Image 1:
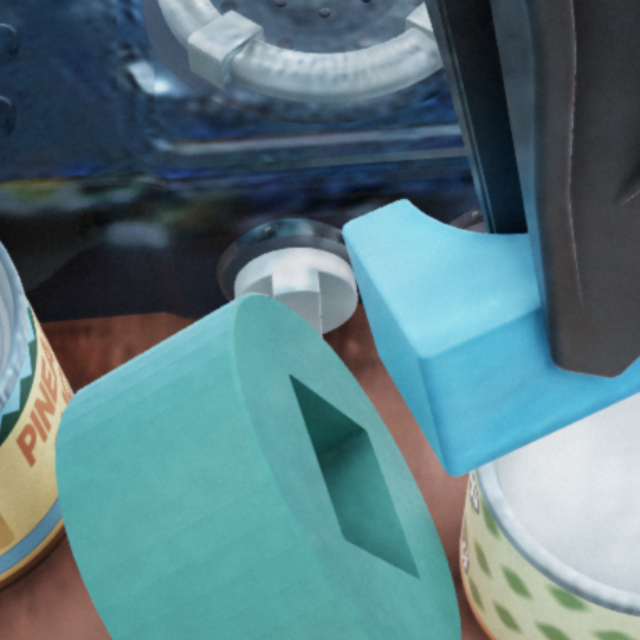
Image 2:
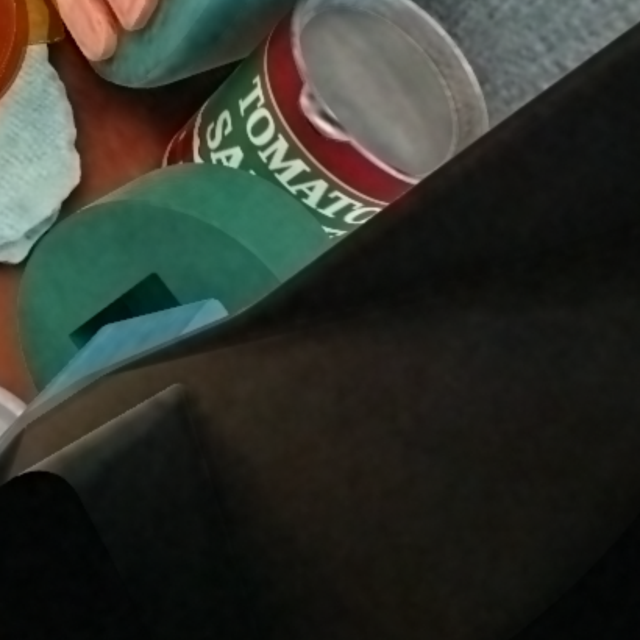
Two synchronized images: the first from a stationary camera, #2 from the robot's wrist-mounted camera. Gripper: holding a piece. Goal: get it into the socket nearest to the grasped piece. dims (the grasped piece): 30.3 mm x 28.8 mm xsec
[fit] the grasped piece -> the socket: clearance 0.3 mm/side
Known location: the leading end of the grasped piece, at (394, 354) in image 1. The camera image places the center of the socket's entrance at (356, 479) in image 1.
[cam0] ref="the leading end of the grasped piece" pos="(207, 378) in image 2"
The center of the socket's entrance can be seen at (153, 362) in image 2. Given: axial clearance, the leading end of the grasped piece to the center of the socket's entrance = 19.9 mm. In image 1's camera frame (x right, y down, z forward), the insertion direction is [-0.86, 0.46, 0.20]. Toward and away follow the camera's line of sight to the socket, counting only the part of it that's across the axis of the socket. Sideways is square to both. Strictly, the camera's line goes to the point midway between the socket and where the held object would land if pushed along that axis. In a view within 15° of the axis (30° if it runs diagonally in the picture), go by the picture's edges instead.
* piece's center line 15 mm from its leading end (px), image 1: (485, 314)
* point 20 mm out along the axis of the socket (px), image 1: (460, 424)
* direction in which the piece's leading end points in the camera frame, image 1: [-0.90, 0.41, -0.15]
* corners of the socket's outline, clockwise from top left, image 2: (67, 335), (154, 270), (250, 393), (152, 444)
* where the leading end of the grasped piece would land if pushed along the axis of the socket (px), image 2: (244, 325)
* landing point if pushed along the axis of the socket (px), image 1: (281, 417)
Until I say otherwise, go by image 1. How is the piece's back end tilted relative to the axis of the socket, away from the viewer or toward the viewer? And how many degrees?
20° away
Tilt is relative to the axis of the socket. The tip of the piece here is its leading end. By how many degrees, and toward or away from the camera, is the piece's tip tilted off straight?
20 degrees, toward the camera.
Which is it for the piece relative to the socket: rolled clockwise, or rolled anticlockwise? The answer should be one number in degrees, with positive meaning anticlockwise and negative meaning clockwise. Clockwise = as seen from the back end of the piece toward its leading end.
-10
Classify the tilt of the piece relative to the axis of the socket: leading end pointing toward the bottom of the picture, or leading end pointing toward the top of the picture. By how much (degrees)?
4° up
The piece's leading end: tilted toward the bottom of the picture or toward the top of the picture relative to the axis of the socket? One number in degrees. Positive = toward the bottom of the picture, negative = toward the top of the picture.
-4
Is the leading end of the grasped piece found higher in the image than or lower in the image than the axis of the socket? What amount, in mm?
14.3 mm higher
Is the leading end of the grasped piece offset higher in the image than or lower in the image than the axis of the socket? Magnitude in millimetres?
14.3 mm higher
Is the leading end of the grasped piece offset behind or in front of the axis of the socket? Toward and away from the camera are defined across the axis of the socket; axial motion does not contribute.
in front
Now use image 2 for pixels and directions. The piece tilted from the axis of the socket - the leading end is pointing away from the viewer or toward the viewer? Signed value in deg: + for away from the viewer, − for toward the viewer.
-20
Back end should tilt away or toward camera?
toward
